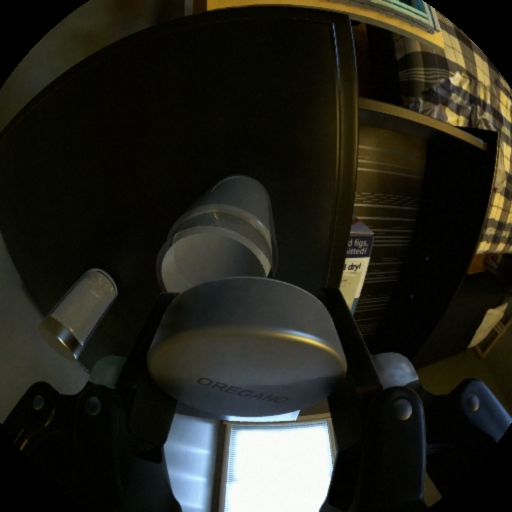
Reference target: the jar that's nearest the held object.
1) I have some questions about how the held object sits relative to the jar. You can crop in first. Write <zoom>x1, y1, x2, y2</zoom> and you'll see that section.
<zoom>160, 120, 460, 420</zoom>
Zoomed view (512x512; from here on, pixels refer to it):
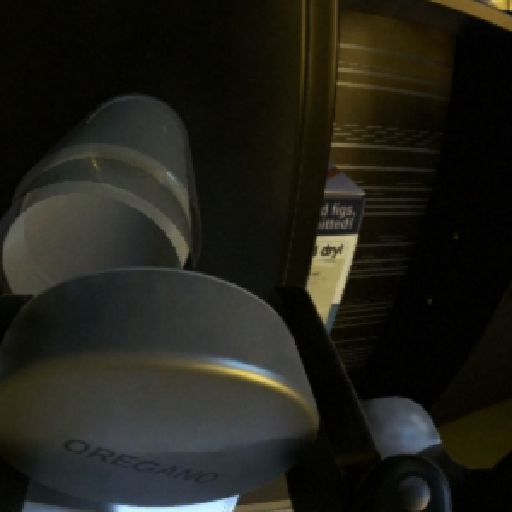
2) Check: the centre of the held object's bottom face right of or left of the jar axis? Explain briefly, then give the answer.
Leading end at (149, 383), jar at (100, 244)
Gap along the axis ≈ 31.8 mm
Pushed straight on, it lands at (156, 263)
Its miss has a component of 59.0 px right
Scale that way ≈ 4.6 px/mm
Offset = 59.0 / 4.6 = 12.8 mm
Answer: Right
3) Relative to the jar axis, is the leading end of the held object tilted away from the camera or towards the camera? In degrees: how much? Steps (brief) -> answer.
Leading end at (149, 383)
10 mm back along its center line: (147, 440)
If it were straight, that would be at (145, 440)
The difference has a component of 0.2 px towards the camera
At about 3.27 px/mm, that's 0.2 / 3.27 = 0.1 mm
Its rear end leans asin(0.1 / 10) = 1° that way, so its leading end points away from the camera
Answer: 1° away
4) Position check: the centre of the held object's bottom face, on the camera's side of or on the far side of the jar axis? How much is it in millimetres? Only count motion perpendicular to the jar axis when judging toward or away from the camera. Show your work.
Leading end at (149, 383), jar at (100, 244)
Gap along the axis ≈ 31.8 mm
Pushed straight on, it lands at (156, 263)
Its miss has a component of 7.9 px away from the camera
Scale that way ≈ 3.79 px/mm
Offset = 7.9 / 3.79 = 2.1 mm
Answer: 2.1 mm to the far side
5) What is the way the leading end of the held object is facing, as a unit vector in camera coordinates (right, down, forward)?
[0.00, -0.50, 0.86]
